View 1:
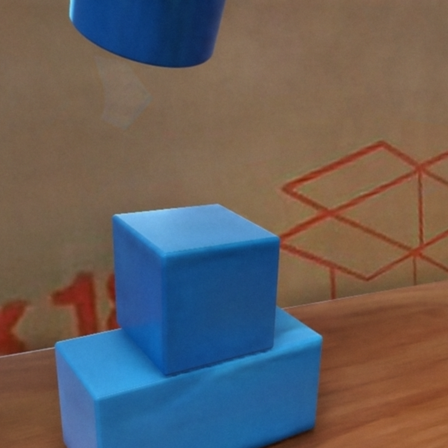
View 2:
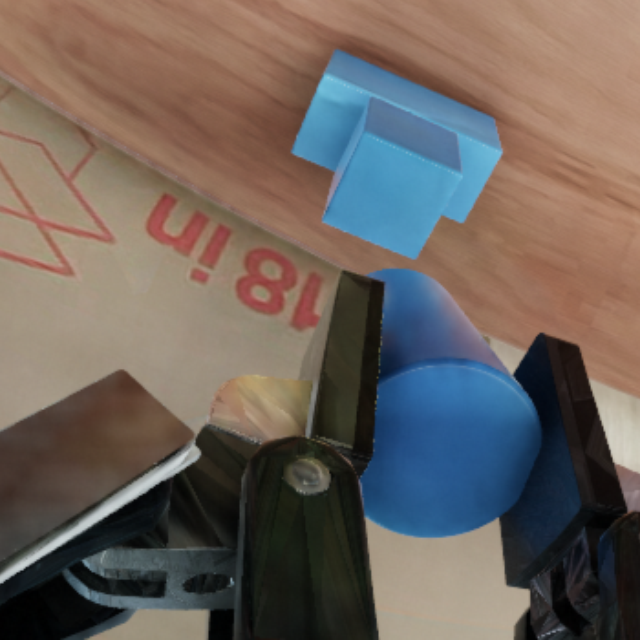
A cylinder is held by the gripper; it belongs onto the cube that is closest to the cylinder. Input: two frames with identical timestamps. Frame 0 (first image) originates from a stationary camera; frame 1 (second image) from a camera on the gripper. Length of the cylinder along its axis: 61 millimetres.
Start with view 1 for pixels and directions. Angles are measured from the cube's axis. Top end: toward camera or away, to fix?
away
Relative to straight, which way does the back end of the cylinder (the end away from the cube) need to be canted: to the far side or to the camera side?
Far side
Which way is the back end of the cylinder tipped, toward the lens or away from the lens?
Toward the lens
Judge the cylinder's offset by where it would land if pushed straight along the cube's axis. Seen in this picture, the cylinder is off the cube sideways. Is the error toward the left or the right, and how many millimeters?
Toward the left, 10.7 mm
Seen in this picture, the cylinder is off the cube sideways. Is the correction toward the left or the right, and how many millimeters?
Toward the right, 10.7 mm
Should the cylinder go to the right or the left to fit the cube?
It should go to the right.
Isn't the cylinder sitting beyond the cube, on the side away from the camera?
Yes
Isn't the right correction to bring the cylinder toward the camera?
Yes
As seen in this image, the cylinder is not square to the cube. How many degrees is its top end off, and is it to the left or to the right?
11.0 degrees, to the right
